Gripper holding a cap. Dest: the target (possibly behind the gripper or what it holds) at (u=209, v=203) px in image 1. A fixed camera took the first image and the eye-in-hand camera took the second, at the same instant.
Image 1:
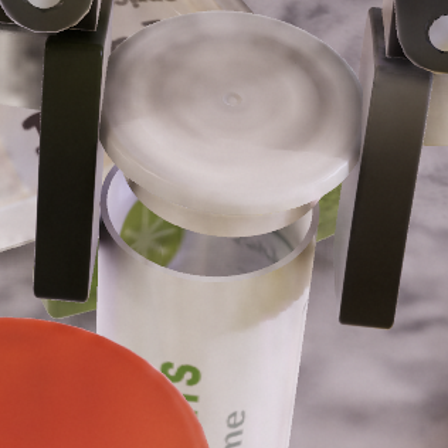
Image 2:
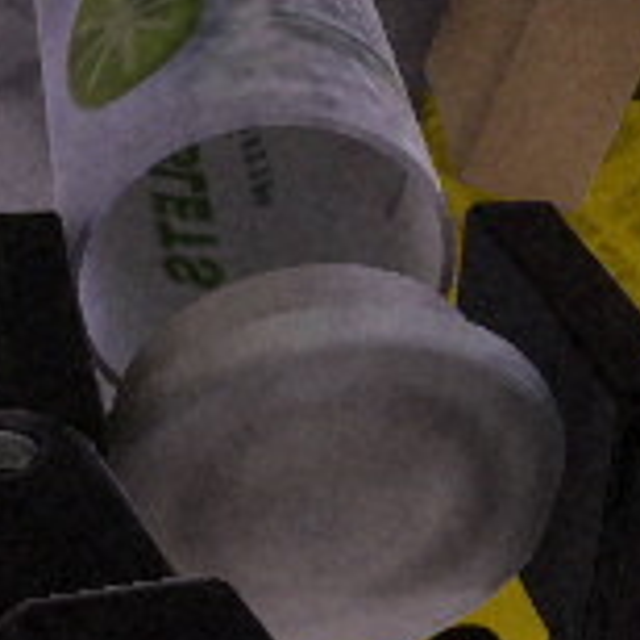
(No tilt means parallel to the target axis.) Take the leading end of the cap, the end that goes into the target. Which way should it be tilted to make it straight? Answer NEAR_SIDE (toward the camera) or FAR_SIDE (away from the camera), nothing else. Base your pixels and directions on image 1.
NEAR_SIDE
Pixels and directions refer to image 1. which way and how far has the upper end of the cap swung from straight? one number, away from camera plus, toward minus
-4°
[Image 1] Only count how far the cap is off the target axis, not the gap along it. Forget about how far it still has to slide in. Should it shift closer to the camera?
No
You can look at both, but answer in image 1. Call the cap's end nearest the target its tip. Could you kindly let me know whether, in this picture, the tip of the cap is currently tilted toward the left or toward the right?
The tip is tilted toward the left.
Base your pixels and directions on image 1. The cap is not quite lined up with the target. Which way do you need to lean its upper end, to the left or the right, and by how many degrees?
To the left, 2°
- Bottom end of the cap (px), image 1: (224,158)
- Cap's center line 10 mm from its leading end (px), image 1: (231,103)
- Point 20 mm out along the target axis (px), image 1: (217,90)
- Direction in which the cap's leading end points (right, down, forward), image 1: [-0.05, 0.71, 0.70]
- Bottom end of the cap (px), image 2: (298,407)
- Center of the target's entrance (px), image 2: (262,278)
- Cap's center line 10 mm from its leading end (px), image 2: (322,510)
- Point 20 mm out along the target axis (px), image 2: (301,462)
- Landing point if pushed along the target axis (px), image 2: (277,310)
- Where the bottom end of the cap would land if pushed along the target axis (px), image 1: (219,219)
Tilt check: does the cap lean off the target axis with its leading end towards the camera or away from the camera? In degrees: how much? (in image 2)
Towards, 4°
